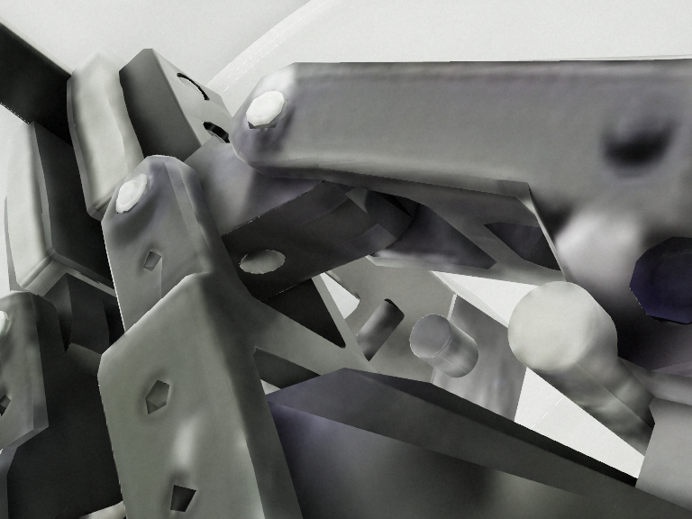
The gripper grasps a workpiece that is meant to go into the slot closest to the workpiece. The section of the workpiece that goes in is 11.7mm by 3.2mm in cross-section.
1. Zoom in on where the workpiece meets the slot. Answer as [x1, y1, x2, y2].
[310, 270, 480, 440]
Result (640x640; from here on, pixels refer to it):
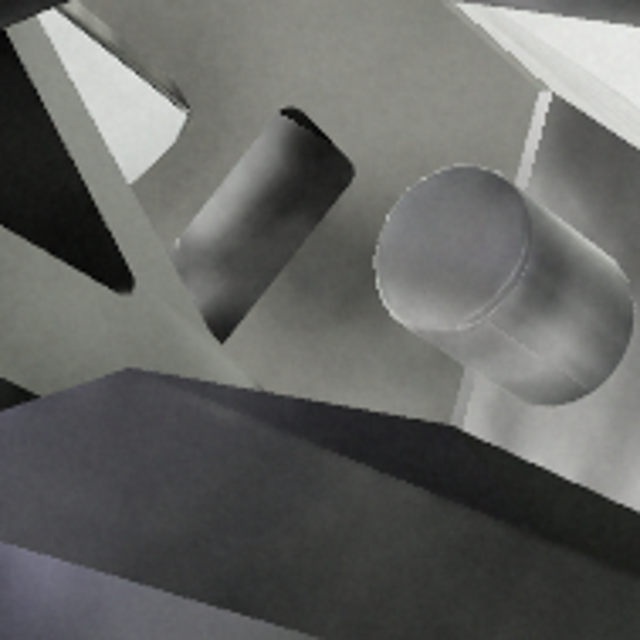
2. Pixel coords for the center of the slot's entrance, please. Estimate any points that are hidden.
(237, 243)
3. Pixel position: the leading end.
(123, 166)
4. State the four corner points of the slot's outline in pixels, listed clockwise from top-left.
(289, 97), (360, 170), (183, 394), (119, 313)
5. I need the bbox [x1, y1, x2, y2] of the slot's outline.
[119, 97, 360, 394]
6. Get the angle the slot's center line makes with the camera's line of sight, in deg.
44
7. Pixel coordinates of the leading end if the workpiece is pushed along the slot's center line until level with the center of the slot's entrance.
(195, 205)
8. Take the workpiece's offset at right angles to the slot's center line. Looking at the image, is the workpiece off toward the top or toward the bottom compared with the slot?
It's off toward the top of the image.
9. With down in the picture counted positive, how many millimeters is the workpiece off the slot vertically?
-1 mm
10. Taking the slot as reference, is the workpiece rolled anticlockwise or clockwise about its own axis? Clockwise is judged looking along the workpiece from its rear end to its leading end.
Clockwise
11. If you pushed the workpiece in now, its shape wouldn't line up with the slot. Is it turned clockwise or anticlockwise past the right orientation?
It's turned clockwise past it.
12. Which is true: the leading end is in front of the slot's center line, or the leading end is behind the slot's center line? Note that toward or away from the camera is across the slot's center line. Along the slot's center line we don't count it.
Behind
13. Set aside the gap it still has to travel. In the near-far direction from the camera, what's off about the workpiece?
It's too far from the camera.
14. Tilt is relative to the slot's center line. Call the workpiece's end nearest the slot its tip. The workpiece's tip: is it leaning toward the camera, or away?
toward
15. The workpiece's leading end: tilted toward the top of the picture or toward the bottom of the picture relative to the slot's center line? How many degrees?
7° down
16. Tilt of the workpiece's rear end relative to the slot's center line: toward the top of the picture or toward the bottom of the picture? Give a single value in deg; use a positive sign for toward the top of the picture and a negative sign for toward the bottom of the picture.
7
